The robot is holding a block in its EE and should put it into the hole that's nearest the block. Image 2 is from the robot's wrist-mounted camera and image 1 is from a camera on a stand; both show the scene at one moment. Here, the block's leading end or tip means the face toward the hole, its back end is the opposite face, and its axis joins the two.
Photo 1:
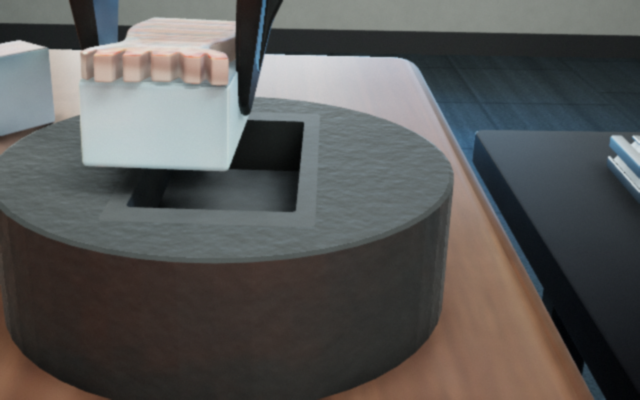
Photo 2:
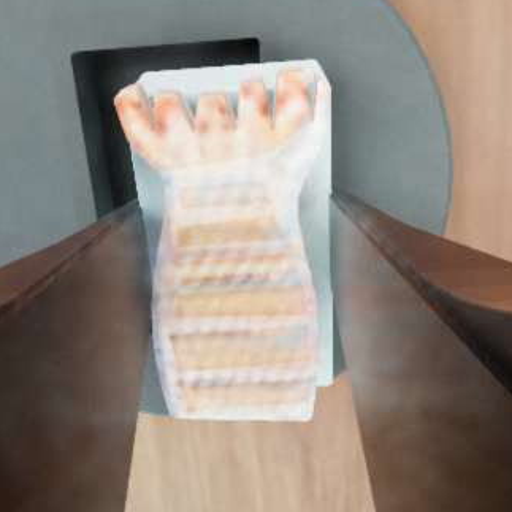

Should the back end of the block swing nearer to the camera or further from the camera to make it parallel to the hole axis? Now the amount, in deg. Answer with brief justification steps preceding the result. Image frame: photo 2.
Leading end at (240, 211)
20 mm back along its center line: (239, 253)
If it were straight, that would be at (239, 246)
The difference has a component of 7.2 px further from the camera
At about 4.59 px/mm, that's 7.2 / 4.59 = 1.6 mm
Its back end leans asin(1.6 / 20) = 5° that way, so its leading end points nearer to the camera
Final answer: nearer, 5°
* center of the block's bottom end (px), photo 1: (176, 136)
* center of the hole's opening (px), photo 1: (226, 158)
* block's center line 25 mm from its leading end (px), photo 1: (175, 48)
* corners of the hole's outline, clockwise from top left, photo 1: (173, 117), (304, 121), (295, 212), (125, 207)
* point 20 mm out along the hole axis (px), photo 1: (225, 90)
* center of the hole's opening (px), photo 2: (181, 201)
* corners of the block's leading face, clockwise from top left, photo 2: (141, 71), (317, 57), (322, 327), (178, 334)
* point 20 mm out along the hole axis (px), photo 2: (171, 233)
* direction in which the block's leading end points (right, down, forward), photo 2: [0.04, -0.42, 0.91]
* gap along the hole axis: 5.6 mm
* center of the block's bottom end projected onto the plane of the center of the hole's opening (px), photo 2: (240, 203)
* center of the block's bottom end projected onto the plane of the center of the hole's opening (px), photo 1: (177, 155)
